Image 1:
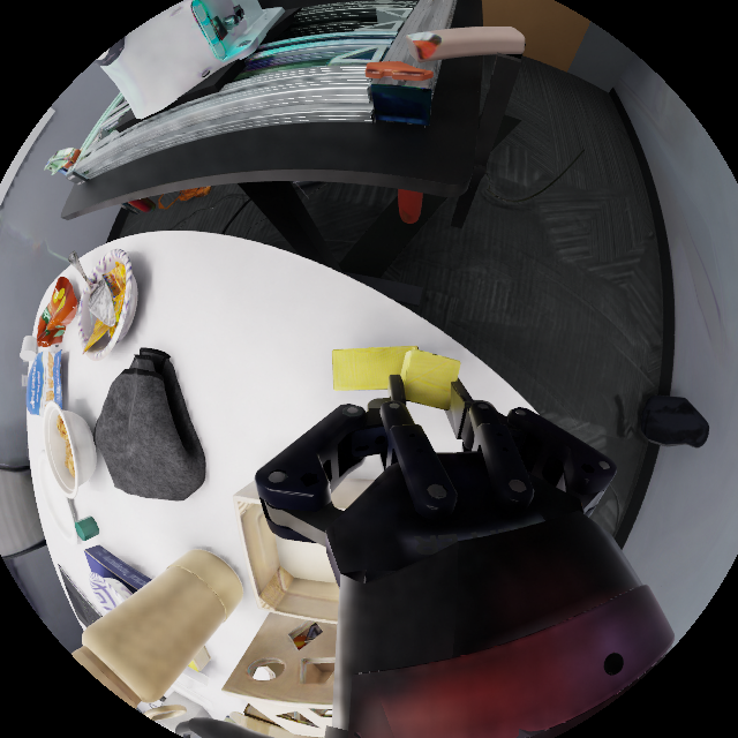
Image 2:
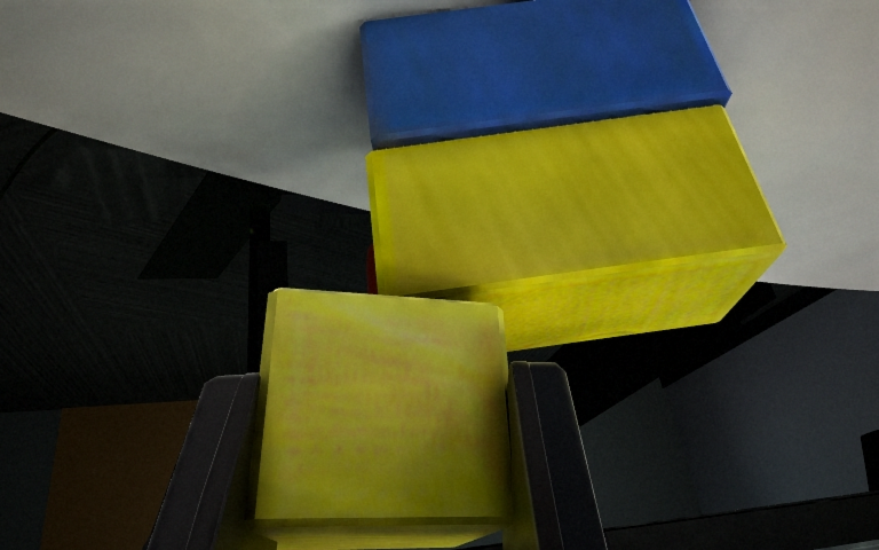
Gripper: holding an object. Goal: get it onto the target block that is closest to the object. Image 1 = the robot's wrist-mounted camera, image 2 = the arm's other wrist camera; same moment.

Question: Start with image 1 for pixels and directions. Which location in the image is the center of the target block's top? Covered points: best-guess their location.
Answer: (375, 368)
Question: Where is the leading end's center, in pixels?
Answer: (422, 378)
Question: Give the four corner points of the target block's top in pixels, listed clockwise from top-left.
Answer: (331, 349), (418, 345), (420, 388), (332, 391)
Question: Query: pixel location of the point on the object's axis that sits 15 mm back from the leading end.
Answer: (427, 379)
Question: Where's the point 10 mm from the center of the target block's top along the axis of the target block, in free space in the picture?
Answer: (374, 367)
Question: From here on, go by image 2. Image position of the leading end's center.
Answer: (375, 337)
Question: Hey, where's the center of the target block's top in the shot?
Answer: (572, 314)
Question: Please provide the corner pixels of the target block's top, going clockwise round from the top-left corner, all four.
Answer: (377, 302), (795, 245), (721, 323), (399, 368)
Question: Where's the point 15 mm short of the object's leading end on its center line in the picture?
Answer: (374, 440)
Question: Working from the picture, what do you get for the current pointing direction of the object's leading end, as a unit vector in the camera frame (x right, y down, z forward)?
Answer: [-0.04, -0.88, 0.47]
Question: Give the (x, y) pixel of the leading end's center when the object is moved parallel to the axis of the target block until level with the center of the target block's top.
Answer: (374, 321)
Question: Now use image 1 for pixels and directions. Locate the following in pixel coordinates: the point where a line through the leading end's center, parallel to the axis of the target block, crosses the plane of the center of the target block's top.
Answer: (422, 378)
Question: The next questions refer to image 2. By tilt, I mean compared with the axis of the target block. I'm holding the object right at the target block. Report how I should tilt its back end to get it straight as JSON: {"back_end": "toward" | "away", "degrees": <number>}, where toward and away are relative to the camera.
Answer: {"back_end": "away", "degrees": 2}
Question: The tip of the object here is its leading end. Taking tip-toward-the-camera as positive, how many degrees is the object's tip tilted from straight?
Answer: -2 degrees
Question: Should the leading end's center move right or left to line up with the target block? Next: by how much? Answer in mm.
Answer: 31 mm right
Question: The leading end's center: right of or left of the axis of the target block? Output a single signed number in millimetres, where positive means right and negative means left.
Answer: -31
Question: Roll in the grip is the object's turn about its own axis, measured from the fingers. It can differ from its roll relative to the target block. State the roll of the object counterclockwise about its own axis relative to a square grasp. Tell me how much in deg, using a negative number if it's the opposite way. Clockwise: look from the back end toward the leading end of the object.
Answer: -12
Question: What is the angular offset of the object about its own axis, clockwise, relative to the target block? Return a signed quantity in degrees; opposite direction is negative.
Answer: 16
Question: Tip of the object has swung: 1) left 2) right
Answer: 2
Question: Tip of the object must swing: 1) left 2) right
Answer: 1
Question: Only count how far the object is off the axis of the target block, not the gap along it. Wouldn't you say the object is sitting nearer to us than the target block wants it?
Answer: Yes
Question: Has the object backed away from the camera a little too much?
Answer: No
